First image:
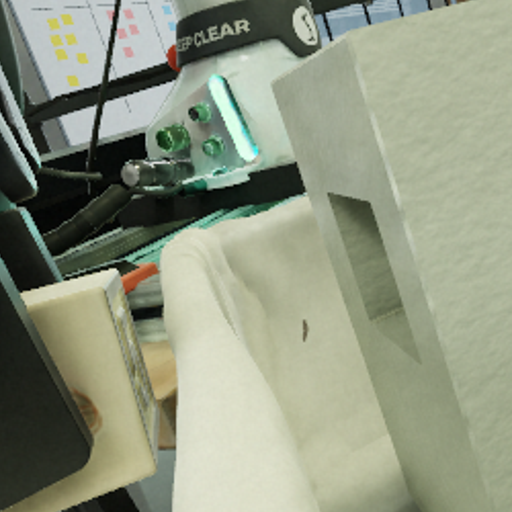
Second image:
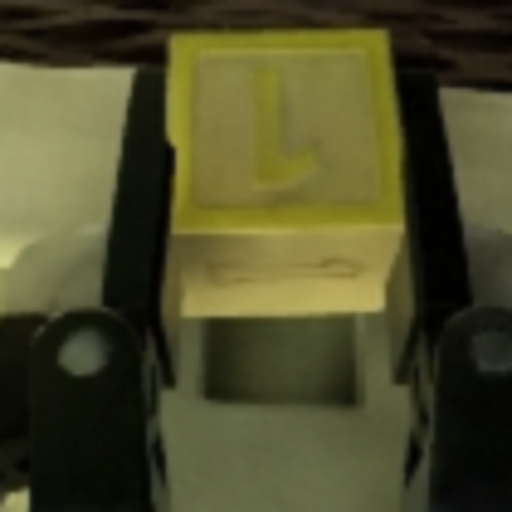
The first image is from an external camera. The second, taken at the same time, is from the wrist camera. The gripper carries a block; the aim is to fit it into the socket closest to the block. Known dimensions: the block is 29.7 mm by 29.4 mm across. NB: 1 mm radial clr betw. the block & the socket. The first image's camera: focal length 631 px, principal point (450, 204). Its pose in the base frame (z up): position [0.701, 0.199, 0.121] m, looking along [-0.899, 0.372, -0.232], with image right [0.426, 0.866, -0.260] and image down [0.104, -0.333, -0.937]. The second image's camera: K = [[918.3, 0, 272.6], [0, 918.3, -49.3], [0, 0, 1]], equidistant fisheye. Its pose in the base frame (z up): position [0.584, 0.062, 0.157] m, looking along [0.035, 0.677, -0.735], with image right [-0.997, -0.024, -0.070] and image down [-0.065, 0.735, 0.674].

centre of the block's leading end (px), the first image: (136, 359)
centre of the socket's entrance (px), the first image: (370, 271)
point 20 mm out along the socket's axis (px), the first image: (272, 311)
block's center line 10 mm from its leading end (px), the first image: (69, 380)
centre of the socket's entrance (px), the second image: (283, 329)
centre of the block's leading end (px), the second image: (279, 225)
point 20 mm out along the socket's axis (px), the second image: (287, 284)
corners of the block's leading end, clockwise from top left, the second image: (184, 143), (366, 139), (384, 312), (181, 318)
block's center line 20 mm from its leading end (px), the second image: (282, 162)
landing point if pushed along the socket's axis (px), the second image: (272, 337)
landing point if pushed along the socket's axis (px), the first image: (370, 264)
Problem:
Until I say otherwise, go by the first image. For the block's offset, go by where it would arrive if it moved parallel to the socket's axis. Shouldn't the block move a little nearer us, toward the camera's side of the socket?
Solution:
No
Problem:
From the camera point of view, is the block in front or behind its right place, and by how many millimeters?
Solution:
In front, 2 mm
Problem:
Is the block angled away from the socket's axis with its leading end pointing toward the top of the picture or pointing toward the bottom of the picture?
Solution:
down
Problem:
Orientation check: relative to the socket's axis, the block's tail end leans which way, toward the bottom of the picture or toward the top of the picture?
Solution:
up
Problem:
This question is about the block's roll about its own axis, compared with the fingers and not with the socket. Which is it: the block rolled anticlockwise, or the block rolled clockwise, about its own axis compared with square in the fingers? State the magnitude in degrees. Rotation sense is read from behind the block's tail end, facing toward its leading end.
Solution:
2 degrees anticlockwise
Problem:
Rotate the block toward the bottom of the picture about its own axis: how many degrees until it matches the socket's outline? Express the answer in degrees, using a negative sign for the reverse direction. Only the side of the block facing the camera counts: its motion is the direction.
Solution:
4
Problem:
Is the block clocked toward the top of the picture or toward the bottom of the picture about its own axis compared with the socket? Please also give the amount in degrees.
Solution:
4 degrees up
